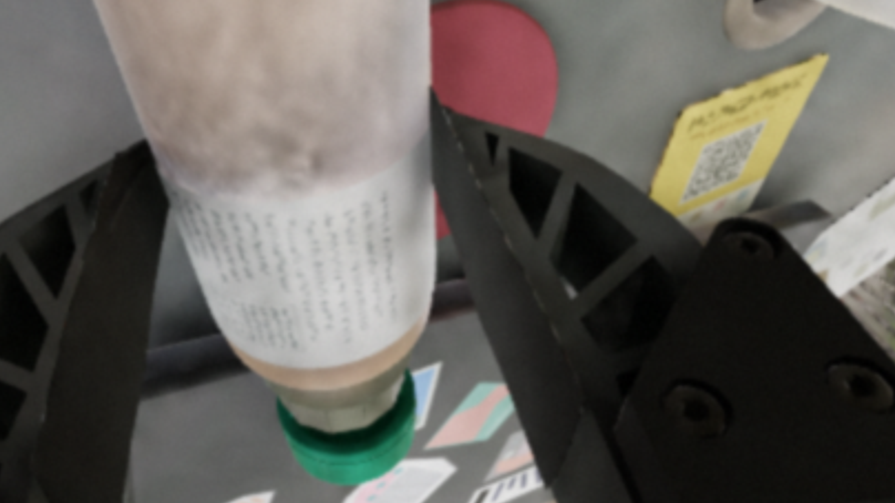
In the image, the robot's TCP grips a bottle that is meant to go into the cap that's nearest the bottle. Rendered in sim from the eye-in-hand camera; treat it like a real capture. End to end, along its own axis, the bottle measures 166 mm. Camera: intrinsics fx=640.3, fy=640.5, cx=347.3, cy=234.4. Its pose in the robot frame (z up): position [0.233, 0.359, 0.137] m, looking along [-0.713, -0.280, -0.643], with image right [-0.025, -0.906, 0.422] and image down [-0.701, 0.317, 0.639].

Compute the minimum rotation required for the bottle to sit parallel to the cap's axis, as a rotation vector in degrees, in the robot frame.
[0, 3, -1]
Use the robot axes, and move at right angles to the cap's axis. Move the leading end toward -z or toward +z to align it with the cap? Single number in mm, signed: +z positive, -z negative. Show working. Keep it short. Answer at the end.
Move to the right ≈ 0.6 mm, along [0.07, -0.96, 0.27]
Move further from the camera ≈ 2.9 mm, along [-0.12, -0.27, -0.95]
z: 0.6 × 0.27 + 2.9 × -0.95 = -2.6 mm
Answer: -2.6
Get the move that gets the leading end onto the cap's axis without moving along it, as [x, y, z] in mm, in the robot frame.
[-0.3, -1.3, -2.6]
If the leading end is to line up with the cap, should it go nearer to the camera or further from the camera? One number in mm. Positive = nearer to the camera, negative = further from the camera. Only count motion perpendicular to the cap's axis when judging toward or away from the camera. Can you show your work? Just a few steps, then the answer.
Leading end at (340, 375), cap at (345, 392)
Gap along the axis ≈ 11.4 mm
Pushed straight in, it lands at (344, 400)
Its miss has a component of 8.2 px nearer to the camera
Scale that way ≈ 2.85 px/mm
Offset = 8.2 / 2.85 = 2.9 mm
Answer: -2.9
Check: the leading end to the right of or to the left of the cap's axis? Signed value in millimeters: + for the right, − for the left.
-0.6
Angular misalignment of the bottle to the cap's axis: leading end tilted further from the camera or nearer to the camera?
further
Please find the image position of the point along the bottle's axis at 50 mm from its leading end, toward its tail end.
(314, 244)
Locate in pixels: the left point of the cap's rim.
(287, 403)
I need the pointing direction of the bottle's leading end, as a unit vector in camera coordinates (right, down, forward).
[0.11, 0.74, 0.67]
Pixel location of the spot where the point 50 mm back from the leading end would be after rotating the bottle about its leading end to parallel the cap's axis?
(314, 237)
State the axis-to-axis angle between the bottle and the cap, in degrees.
3 deg
